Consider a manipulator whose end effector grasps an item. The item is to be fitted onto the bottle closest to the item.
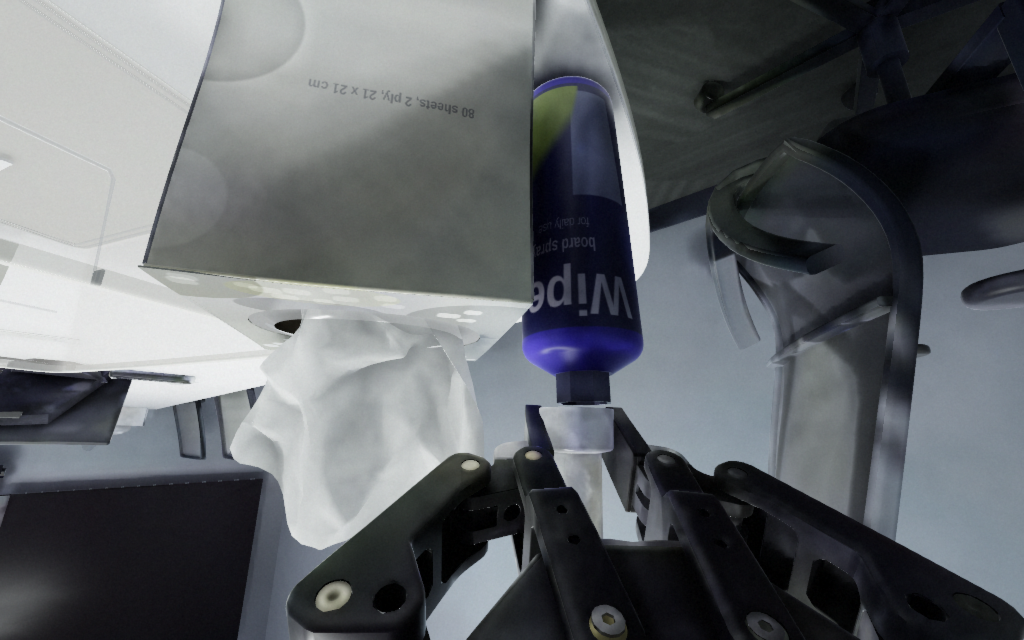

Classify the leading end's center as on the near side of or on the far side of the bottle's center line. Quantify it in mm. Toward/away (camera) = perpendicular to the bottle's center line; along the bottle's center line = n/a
Hard to tell from this view: somewhere between 18.0 mm to the near side and 3.0 mm to the far side. I'd look again from closer, or from another side.
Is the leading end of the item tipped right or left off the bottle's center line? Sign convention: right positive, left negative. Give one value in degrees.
+1
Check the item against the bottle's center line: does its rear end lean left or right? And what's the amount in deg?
1 deg left
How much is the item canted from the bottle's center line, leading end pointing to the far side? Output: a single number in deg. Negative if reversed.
-2
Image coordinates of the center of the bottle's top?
(584, 403)
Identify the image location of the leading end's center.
(575, 408)
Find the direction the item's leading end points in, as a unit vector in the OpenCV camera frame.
[0.02, -0.97, 0.24]
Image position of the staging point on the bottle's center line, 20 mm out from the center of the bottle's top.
(586, 454)
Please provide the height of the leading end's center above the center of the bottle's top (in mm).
2.7
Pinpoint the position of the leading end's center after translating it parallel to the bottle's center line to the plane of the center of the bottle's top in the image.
(575, 401)
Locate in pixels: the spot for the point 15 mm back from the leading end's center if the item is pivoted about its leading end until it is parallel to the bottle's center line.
(577, 448)
